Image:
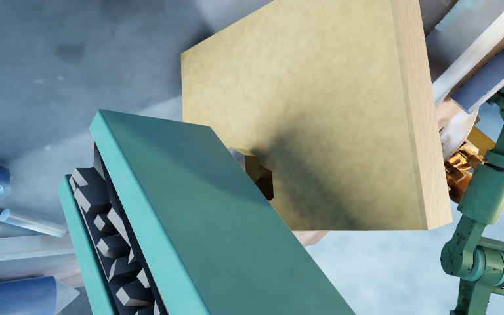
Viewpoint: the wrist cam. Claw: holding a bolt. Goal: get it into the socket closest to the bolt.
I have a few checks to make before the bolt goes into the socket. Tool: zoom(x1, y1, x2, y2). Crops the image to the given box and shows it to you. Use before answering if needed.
zoom(190, 100, 320, 230)
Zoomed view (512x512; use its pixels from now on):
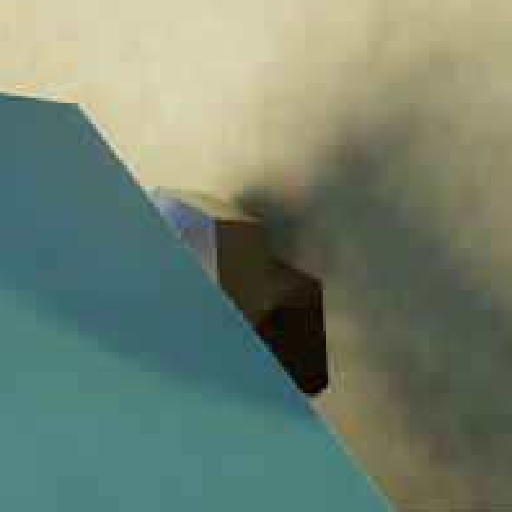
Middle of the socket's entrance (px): (255, 341)
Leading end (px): (213, 276)
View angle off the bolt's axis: 42 degrees
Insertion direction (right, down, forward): [0.66, 0.08, 0.75]
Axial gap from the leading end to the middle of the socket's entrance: 2.5 mm
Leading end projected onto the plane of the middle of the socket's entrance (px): (238, 278)
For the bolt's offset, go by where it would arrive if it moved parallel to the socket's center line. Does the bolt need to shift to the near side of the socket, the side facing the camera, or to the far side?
near
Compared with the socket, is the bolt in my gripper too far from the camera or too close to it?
It's too far from the camera.
